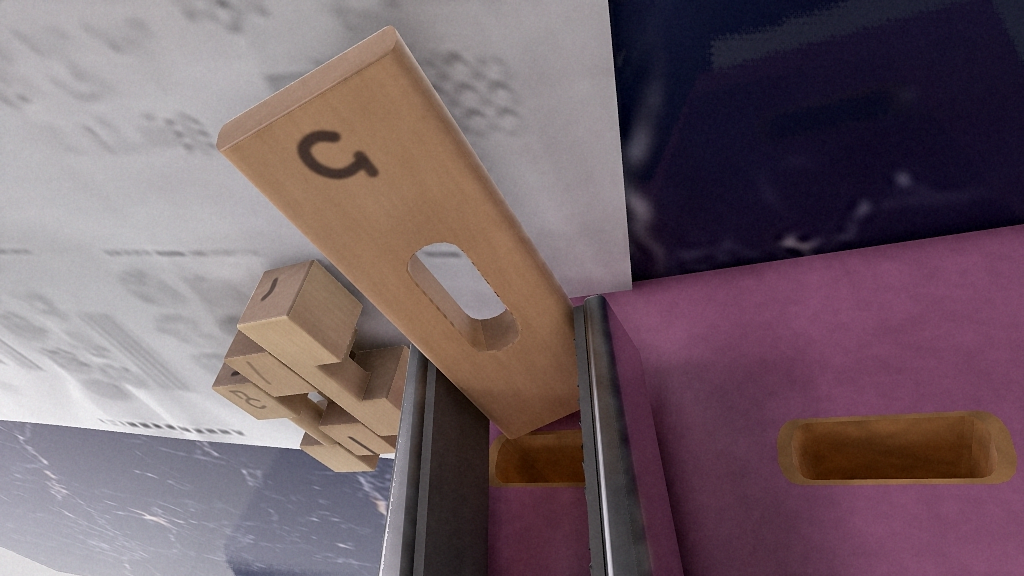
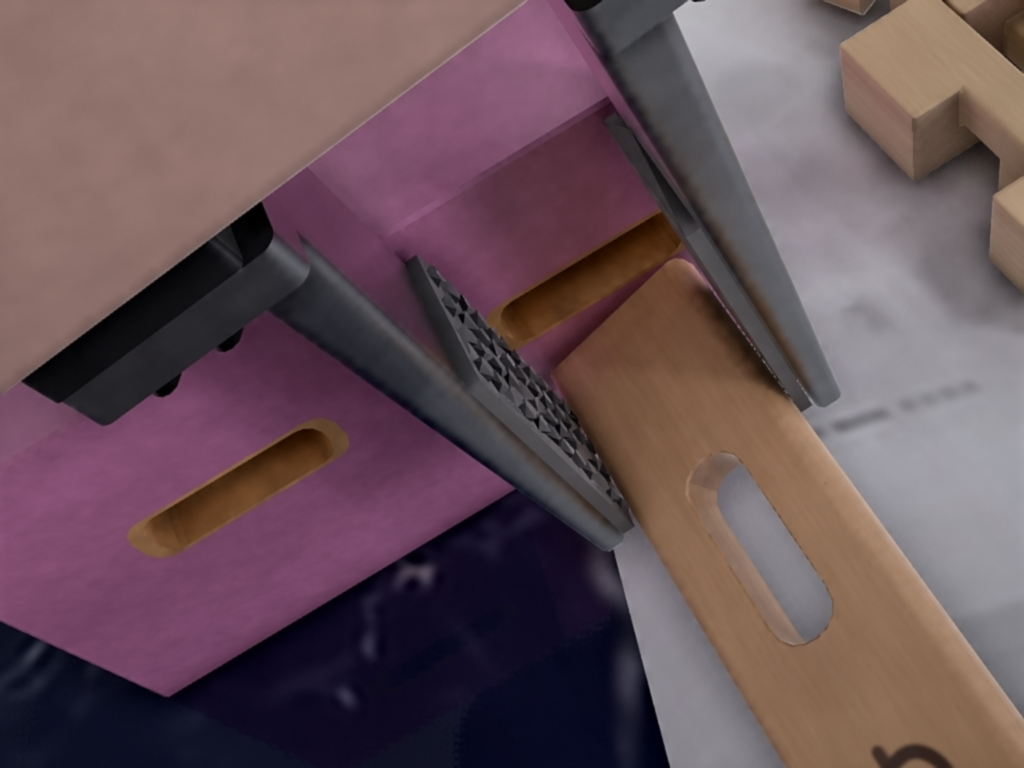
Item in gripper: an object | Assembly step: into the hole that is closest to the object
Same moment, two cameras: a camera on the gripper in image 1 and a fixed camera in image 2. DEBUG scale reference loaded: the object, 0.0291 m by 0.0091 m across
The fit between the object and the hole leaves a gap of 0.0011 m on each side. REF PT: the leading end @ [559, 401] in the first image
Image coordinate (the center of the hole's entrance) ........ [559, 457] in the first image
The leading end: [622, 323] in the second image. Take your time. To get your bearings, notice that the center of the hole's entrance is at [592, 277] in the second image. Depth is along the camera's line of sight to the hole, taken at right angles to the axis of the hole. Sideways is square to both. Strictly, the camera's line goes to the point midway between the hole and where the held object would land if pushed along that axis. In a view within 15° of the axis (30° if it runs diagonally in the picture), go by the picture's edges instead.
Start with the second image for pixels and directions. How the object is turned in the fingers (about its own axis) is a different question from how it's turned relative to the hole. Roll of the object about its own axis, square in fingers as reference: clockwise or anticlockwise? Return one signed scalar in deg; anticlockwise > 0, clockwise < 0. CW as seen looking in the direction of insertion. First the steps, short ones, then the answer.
Across its leading end, its midline runs from [559, 382] to [687, 261]
Square in the fingers, that would run from [548, 375] to [697, 270]
So it's rolled about 15° anticlockwise
Final answer: 15
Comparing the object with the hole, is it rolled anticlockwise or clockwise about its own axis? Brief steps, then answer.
Across its leading end, its midline runs from [559, 382] to [687, 261]
Matched to the hole, that would run from [543, 370] to [700, 277]
So it's rolled about 23° anticlockwise
Final answer: anticlockwise
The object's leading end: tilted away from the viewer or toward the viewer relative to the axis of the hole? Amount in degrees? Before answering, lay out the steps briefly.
Leading end at [622, 323]
50 mm back along its center line: [789, 576]
If it were straight, that would be at [791, 578]
The difference has a component of 2.4 px toward the viewer
At about 2.3 px/mm, that's 2.4 / 2.3 = 1.0 mm
Its rear end leans asin(1.0 / 50) = 1° that way, so its leading end points away from the viewer
Final answer: away, 1°
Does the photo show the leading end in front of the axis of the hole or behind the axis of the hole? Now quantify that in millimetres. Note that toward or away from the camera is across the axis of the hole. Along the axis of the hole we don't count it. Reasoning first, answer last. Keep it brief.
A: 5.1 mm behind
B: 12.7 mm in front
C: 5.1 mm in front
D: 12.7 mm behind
The second image: leading end at [622, 323], hole at [592, 277]
The first image: leading end at [559, 401], hole at [559, 457]
Let g be the gap along the axis, d the offset away from the second image's camera, and s the offset to the right in the second image
s ≈ -0.2 mm
In the second image it looks 8.8 mm out along the axis: 0.83 g + 0.56 d = 8.8
In the first image it looks 8.4 mm across the axis (right is positive): 0.65 d - 0.76 s = 8.4
Solving: g = 2.0 mm, d = 12.7 mm
Final answer: D
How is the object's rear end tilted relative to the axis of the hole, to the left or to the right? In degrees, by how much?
0°
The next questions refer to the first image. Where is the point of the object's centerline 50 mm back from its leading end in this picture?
[451, 269]
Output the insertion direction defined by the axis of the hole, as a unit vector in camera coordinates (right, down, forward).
[0.43, 0.60, 0.67]
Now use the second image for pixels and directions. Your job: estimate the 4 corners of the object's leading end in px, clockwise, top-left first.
[543, 376], [673, 253], [702, 270], [575, 388]
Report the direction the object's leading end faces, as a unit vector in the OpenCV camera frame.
[-0.42, -0.73, 0.54]
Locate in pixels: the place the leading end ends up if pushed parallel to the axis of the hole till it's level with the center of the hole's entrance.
[615, 314]
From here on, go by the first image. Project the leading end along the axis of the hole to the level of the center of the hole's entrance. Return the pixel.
[562, 406]
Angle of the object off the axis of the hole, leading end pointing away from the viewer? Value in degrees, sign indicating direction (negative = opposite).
1
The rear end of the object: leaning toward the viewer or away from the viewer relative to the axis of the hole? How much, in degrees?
toward, 1°
